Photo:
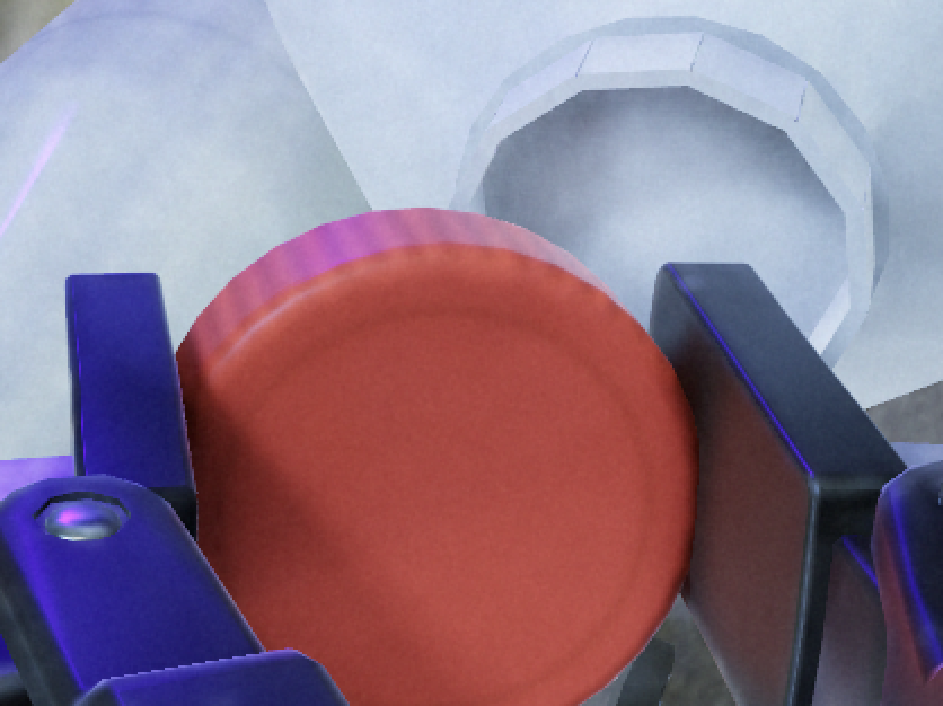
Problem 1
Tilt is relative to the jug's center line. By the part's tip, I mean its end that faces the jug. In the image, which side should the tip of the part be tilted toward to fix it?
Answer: Right

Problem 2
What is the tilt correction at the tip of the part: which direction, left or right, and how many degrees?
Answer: Right, 19°

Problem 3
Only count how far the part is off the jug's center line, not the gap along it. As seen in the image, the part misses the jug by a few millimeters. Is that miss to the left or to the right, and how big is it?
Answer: To the left, 12.2 mm

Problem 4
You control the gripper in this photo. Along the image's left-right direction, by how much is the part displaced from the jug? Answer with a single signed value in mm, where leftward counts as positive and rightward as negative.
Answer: +12.2 mm

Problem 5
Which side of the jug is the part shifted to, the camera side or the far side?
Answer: The far side, 12.2 mm.

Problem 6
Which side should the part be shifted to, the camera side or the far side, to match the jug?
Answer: The camera side, 12.2 mm.

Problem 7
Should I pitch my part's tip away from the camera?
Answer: No.

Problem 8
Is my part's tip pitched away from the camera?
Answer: Yes.

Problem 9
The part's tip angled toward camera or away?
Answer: away
